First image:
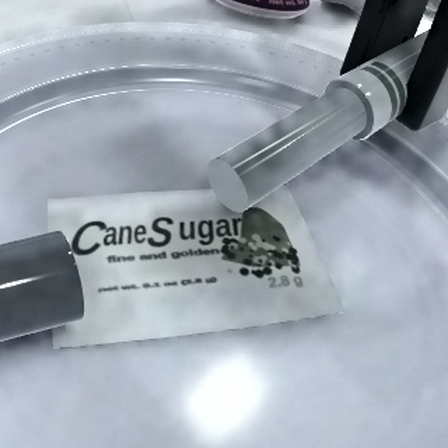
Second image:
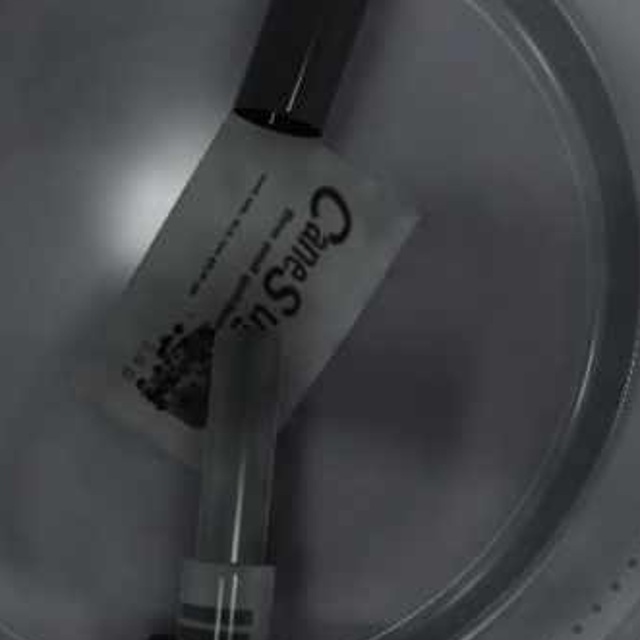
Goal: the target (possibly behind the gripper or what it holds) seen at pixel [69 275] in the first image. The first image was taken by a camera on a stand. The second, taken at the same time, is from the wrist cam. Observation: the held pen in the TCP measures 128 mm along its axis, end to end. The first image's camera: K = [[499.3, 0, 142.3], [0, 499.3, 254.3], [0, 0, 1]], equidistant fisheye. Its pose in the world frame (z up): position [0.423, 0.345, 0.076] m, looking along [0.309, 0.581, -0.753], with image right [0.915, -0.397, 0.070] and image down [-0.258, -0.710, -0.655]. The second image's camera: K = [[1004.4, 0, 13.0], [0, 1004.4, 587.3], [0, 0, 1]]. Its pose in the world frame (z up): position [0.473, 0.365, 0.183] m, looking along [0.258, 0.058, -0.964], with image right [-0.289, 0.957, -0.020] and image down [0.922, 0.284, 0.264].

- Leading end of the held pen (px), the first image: x=226, y=186
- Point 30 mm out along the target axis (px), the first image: x=231, y=234
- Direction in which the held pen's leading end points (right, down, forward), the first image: [-0.80, 0.52, -0.29]
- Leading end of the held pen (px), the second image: x=249, y=334
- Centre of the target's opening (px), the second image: x=277, y=122
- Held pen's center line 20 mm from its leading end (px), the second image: x=237, y=462
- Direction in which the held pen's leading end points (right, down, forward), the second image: [0.07, -0.99, -0.09]
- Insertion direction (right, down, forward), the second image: [0.29, -0.91, -0.30]
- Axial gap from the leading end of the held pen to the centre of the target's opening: 30.9 mm
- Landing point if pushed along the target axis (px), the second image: x=324, y=129
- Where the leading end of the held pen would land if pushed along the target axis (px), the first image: x=57, y=221

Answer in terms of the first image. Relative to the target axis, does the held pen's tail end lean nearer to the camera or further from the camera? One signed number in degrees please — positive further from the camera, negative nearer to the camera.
-1

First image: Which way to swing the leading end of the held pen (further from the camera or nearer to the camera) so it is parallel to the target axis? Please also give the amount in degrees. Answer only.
1° nearer

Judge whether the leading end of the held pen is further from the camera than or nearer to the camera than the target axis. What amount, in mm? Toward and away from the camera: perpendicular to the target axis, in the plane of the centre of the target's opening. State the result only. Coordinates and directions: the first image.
0.7 mm nearer

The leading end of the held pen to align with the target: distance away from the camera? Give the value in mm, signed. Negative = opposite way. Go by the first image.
0.7

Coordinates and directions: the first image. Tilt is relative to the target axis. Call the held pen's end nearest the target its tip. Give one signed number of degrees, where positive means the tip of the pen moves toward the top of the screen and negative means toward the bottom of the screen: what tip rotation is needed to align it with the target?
18

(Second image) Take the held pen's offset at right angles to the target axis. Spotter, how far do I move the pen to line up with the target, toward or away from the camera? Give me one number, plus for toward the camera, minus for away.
-5.0 mm

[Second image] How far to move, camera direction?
5.0 mm away from the camera.

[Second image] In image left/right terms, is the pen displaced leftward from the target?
No

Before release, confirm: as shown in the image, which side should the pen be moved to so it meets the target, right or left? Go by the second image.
Left
